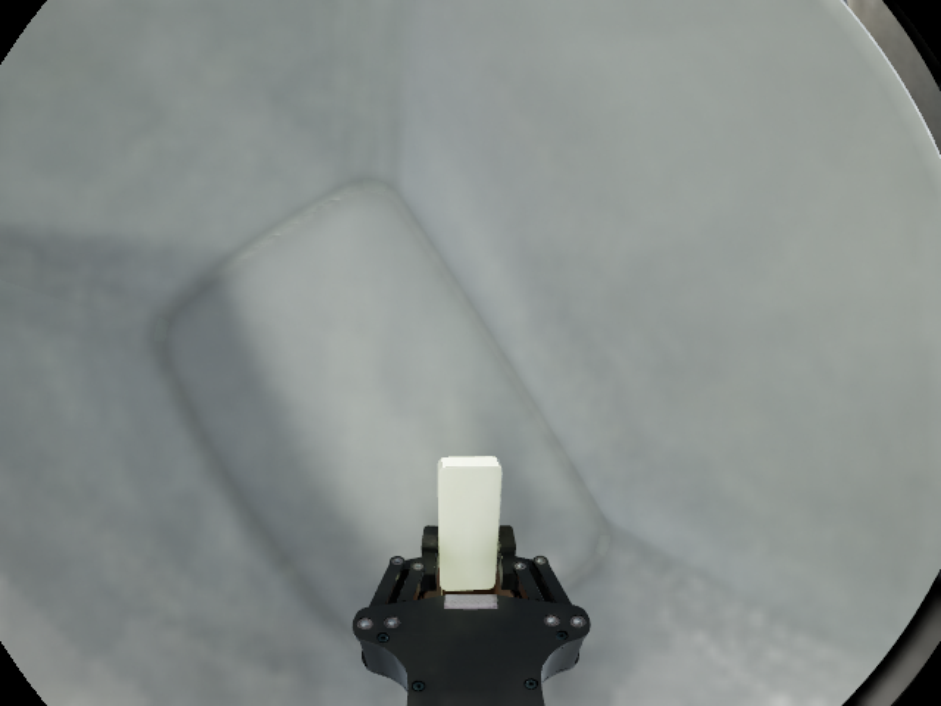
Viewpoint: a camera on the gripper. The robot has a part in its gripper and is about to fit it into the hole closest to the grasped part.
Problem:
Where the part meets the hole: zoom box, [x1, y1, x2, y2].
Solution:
[340, 380, 570, 610]
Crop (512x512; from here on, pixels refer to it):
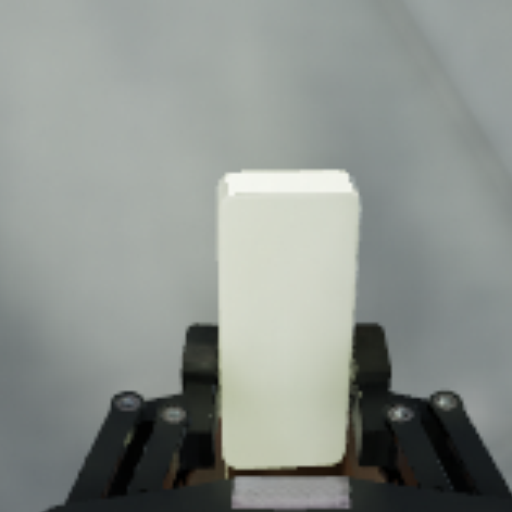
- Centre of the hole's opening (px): (289, 471)
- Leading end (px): (282, 454)
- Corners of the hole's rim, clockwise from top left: (224, 459), (344, 444), (356, 482), (230, 498)
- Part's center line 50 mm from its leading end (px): (286, 294)
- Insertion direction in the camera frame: [0.00, 0.96, 0.27]
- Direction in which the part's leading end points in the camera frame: [-0.02, 0.99, 0.13]
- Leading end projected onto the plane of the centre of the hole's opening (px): (282, 463)
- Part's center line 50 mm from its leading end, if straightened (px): (282, 313)
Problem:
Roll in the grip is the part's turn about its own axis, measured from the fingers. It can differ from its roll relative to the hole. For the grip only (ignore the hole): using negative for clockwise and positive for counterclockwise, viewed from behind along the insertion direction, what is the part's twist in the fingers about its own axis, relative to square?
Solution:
3°
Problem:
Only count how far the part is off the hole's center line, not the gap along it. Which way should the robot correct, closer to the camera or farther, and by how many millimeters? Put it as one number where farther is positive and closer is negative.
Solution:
-2.8 mm
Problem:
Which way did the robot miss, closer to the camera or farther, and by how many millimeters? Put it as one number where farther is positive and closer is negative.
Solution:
+2.8 mm
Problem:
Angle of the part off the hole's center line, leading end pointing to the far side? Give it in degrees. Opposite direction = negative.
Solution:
-8
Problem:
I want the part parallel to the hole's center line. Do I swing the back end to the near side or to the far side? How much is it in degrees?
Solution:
Near side, 8°
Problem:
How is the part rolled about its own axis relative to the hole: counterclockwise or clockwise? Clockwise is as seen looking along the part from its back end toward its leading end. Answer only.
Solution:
Clockwise
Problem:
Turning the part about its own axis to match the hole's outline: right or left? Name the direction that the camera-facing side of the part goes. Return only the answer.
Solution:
Right
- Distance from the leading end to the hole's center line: 3.3 mm
